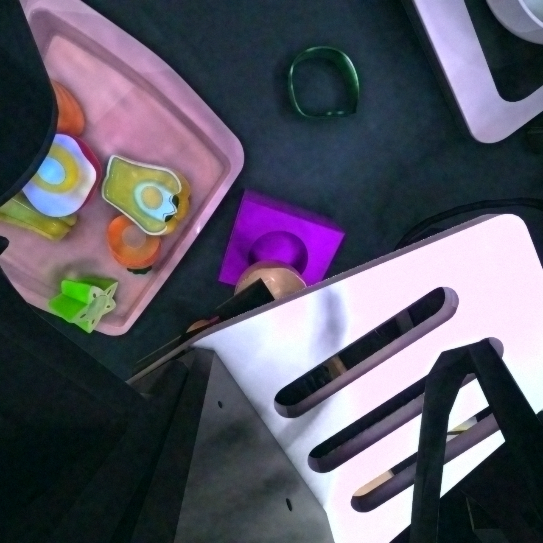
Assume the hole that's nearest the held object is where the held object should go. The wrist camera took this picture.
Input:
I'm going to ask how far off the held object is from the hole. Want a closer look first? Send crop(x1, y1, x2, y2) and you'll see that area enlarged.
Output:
crop(210, 200, 370, 360)
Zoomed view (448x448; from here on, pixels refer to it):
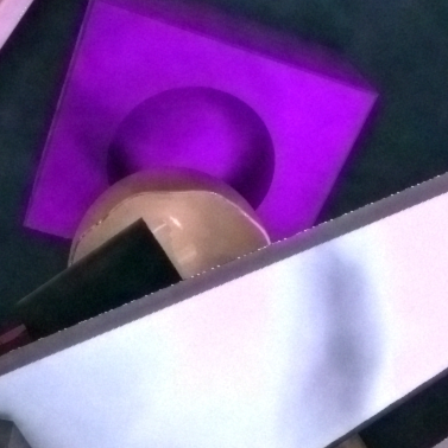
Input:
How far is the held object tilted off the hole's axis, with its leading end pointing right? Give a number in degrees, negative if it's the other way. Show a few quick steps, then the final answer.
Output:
Leading end at [163, 215]
10 mm back along its center line: [166, 236]
If it were straight, that would be at [165, 235]
The difference has a component of 1.1 px right
At about 4.23 px/mm, that's 1.1 / 4.23 = 0.3 mm
Its rear end leans asin(0.3 / 10) = 2° that way, so its leading end points left
So: -2
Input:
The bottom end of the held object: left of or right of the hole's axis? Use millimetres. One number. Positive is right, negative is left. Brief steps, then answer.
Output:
Leading end at [163, 215], hole at [191, 167]
Gap along the axis ≈ 16.5 mm
Pushed straight in, it lands at [161, 186]
Its miss has a component of 32.4 px left
Scale that way ≈ 3.75 px/mm
Offset = 32.4 / 3.75 = 8.6 mm
So: -8.6
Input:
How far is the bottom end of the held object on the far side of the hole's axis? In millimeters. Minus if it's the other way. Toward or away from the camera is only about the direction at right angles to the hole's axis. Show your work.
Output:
Leading end at [163, 215], hole at [191, 167]
Gap along the axis ≈ 16.5 mm
Pushed straight in, it lands at [161, 186]
Its miss has a component of 15.6 px farther from the camera
Scale that way ≈ 3.38 px/mm
Offset = 15.6 / 3.38 = 4.6 mm
So: +4.6
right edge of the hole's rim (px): [275, 156]
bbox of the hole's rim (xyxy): [106, 86, 274, 240]
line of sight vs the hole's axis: 25°
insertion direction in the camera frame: [-0.05, -0.45, 0.89]
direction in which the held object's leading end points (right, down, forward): [-0.08, -0.47, 0.88]
